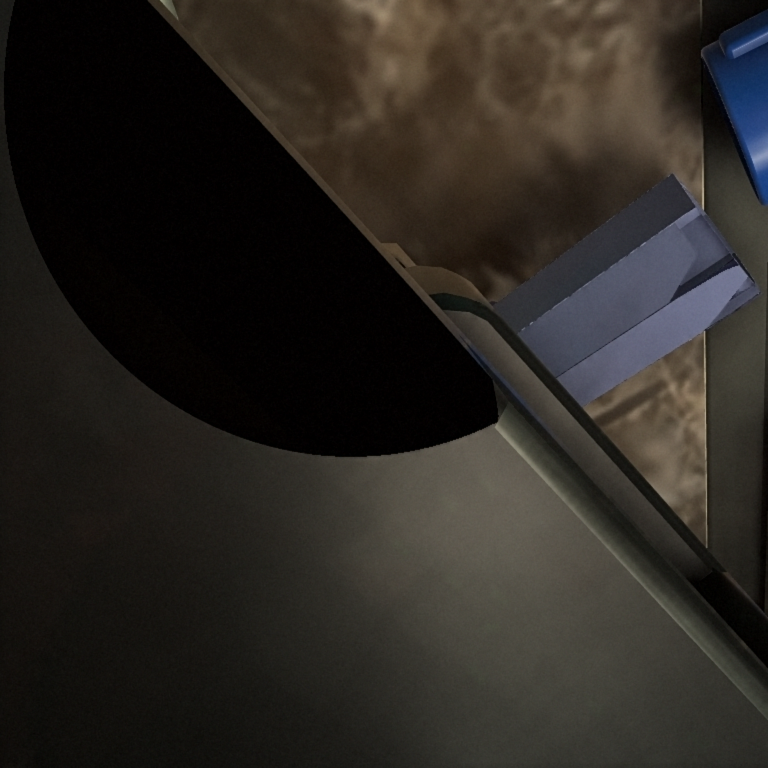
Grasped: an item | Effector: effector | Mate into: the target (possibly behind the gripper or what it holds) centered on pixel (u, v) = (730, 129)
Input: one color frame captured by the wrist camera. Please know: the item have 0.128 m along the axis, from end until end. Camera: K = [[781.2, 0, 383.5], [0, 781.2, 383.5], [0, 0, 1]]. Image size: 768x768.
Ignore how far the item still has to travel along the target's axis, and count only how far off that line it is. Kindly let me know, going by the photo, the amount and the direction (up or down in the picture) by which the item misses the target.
Down, 10.8 mm

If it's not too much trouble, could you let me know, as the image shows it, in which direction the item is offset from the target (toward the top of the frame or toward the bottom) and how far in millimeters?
Toward the bottom of the frame, 10.8 mm

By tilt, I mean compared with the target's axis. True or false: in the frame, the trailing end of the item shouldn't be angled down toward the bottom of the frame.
True

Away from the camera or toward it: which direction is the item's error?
Toward the camera.

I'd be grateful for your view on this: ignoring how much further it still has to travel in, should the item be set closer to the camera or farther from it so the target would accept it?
farther

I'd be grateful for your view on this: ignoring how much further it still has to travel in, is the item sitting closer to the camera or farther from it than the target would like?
closer
